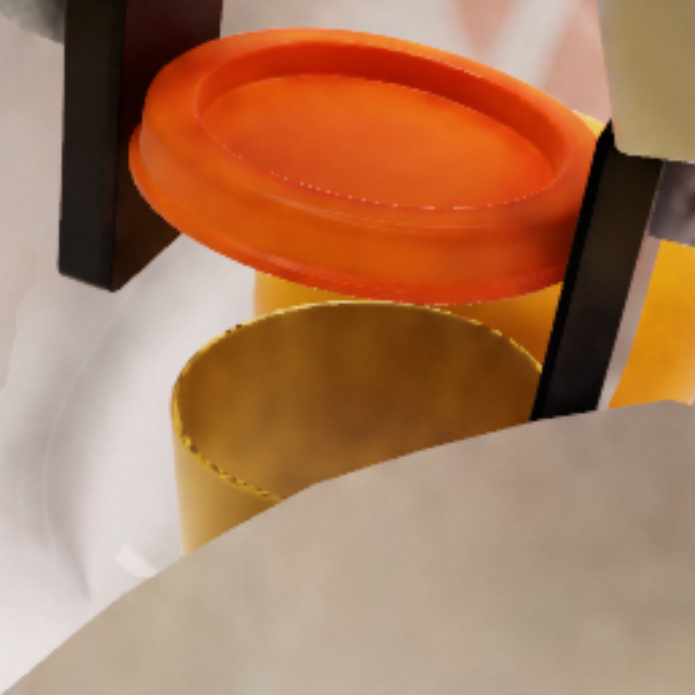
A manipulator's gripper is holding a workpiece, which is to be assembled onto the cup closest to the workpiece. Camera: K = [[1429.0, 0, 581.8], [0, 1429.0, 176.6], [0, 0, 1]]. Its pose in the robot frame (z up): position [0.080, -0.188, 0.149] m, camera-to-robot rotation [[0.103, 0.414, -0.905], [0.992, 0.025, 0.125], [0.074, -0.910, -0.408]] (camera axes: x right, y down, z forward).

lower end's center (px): (375, 180)
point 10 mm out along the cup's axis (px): (368, 319)
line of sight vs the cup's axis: 57 degrees
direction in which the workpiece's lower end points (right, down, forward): [-0.19, 0.89, 0.41]
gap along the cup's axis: 28 mm
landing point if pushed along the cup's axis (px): (371, 395)
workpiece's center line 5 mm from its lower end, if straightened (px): (376, 138)

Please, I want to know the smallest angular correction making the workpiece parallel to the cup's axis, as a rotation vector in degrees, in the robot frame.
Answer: [7, -1, 0]

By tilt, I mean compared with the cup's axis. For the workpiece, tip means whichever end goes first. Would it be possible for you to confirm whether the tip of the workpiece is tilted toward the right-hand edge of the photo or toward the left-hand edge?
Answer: It is tilted toward the left-hand edge.

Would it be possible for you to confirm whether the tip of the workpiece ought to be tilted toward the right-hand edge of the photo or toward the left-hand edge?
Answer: It ought to be tilted toward the right-hand edge.

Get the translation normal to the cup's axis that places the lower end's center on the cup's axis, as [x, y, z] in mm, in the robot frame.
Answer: [-0.8, -0.5, 0.0]

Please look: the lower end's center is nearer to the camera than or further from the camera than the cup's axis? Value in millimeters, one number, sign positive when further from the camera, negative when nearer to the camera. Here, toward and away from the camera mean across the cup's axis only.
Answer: -1

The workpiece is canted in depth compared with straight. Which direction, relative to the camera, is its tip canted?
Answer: Away from the camera

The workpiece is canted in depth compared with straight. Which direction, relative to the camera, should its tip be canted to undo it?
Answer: Toward the camera

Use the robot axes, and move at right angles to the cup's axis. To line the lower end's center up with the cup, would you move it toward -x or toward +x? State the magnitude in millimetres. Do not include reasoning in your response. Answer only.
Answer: 1 mm -x
